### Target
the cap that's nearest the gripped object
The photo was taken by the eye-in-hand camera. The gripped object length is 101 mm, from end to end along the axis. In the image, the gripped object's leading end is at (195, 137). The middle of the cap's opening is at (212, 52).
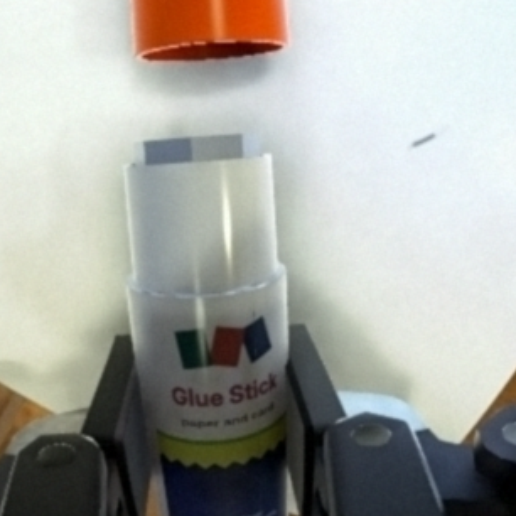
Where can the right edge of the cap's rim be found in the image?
(283, 48)
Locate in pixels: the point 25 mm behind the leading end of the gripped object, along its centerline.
(206, 283)
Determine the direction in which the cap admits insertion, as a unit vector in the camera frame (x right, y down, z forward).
[-0.07, -0.98, -0.18]
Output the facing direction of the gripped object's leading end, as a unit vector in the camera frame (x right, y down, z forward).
[-0.07, -0.99, -0.11]
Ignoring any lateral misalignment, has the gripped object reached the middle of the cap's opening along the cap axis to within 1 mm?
No
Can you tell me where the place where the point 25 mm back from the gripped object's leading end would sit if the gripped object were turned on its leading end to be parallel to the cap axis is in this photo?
(206, 280)
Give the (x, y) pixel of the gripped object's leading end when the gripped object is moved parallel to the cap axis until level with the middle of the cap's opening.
(188, 49)
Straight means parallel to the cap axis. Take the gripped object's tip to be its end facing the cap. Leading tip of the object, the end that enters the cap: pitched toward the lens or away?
Away
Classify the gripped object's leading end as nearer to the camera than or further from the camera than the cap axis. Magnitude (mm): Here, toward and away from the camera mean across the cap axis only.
Can't tell exactly from this view: probably between 9.0 mm nearer and 2.0 mm further. A closer look or another angle would help.
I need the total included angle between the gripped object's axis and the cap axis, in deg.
3.9
